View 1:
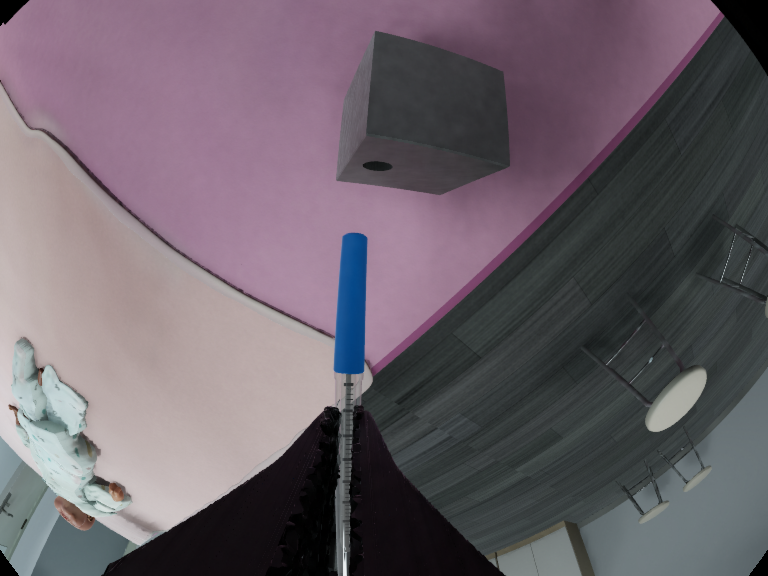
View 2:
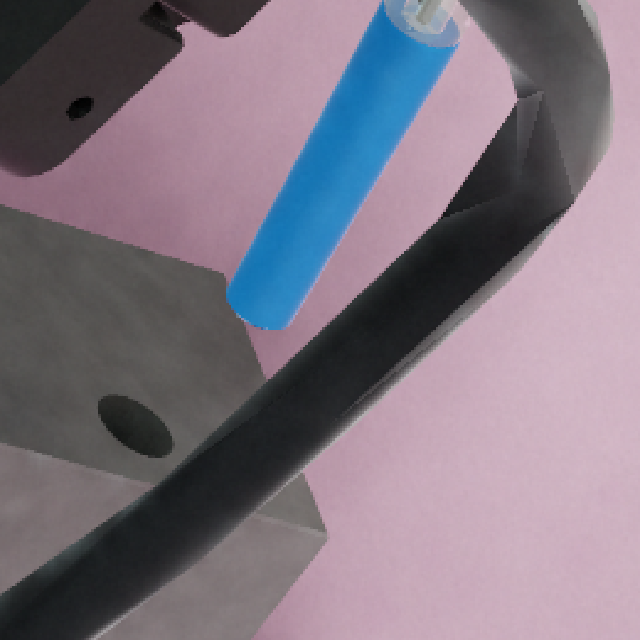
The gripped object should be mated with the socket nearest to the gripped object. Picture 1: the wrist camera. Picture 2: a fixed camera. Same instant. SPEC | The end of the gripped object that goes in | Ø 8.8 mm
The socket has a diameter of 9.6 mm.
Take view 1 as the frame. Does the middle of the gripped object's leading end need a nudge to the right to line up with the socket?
Yes
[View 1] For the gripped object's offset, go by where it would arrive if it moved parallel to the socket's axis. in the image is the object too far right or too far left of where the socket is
too far left
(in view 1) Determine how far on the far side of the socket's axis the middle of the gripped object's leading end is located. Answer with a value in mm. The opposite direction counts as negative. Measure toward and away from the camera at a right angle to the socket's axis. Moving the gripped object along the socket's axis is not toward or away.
-2.3
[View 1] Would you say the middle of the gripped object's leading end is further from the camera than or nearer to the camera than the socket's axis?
Nearer
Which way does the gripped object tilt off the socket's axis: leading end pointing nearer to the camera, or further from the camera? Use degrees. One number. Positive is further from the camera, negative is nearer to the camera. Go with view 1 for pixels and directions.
9
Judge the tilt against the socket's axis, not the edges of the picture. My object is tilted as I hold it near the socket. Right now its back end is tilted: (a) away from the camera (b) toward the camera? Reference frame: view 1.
b
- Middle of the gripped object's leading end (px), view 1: [355, 235]
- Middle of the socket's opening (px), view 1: [377, 166]
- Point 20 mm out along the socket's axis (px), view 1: [373, 226]
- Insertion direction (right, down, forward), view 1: [0.05, -1.00, -0.05]
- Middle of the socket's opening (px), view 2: [135, 426]
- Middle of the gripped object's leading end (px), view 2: [256, 310]
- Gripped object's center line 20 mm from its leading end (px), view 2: [335, 171]
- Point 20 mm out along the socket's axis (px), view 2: [231, 296]
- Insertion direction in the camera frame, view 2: [-0.53, 0.72, 0.44]
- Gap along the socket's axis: 23.2 mm
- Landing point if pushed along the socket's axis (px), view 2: [143, 462]
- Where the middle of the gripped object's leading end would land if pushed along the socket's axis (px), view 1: [359, 163]
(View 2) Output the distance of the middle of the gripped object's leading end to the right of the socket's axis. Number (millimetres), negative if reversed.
3.0
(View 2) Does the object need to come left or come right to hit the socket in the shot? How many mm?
Left, 3.0 mm
